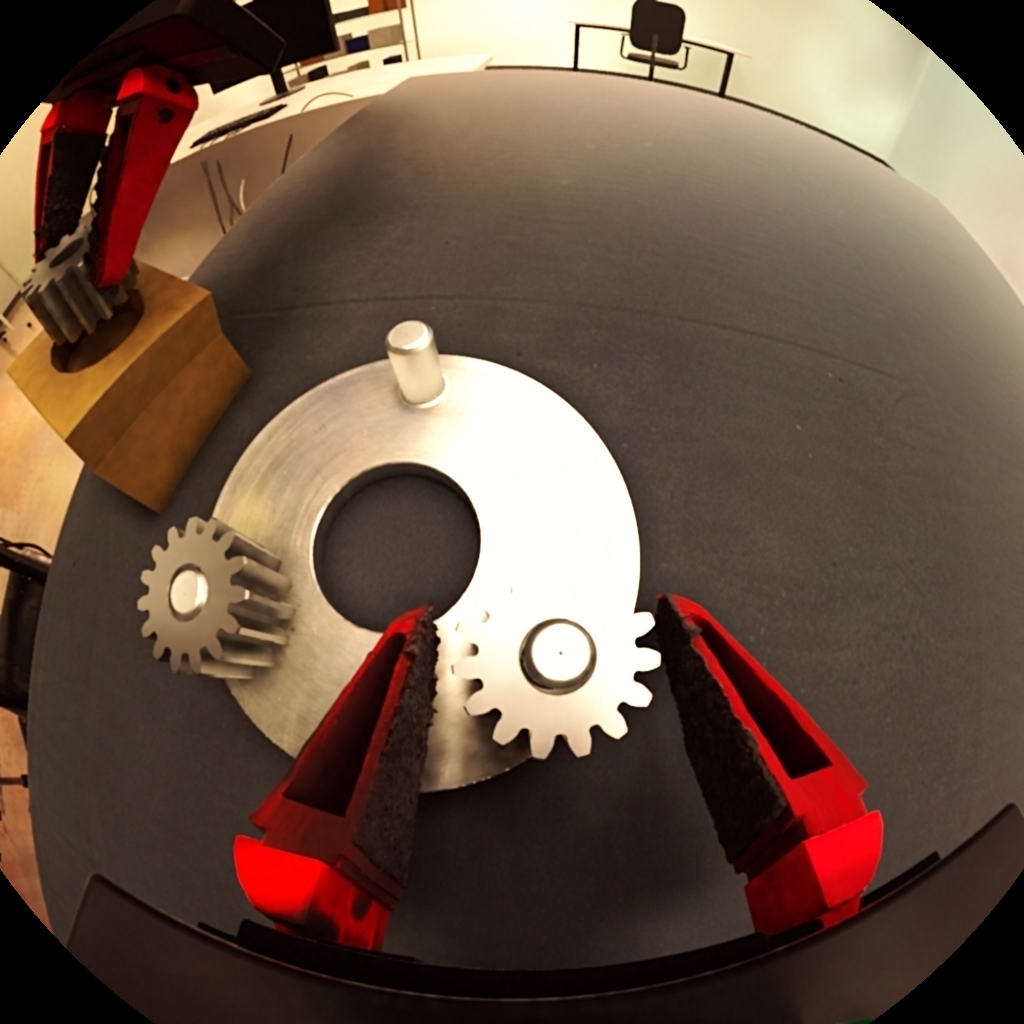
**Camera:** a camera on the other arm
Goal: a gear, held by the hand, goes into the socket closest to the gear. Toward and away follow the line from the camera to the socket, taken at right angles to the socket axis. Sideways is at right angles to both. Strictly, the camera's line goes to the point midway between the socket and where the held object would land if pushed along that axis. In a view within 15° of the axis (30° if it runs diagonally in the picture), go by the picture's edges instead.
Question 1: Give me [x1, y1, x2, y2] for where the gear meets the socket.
[0, 190, 210, 400]
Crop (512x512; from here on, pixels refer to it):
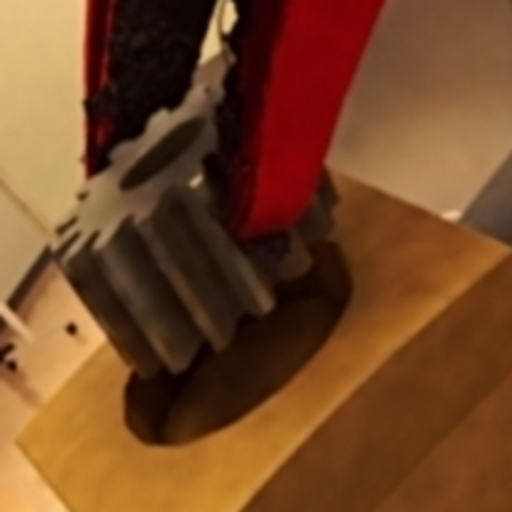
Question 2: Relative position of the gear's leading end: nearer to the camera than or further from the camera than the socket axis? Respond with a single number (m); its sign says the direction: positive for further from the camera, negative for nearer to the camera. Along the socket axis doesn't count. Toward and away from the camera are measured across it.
0.0082
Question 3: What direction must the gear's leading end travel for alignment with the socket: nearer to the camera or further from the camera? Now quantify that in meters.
Nearer, 0.0082 m
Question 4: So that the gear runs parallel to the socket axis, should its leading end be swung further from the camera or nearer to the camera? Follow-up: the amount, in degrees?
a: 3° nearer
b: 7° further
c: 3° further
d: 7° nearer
c
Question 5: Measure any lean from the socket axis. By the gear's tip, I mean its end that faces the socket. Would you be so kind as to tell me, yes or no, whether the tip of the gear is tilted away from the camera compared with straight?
No
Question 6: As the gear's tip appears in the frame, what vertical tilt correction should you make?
Tip tilted down
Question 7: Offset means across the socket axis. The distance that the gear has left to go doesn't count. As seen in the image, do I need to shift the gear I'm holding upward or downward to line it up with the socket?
downward
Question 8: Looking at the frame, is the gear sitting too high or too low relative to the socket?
Too high
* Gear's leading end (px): (229, 273)
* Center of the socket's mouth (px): (234, 333)
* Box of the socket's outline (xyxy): [123, 237, 353, 445]
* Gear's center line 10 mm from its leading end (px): (202, 227)
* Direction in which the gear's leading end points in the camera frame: [-0.19, 0.38, 0.91]
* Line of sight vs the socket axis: 59°
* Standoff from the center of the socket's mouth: 0.0054 m
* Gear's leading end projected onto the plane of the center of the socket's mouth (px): (240, 298)
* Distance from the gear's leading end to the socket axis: 0.0089 m
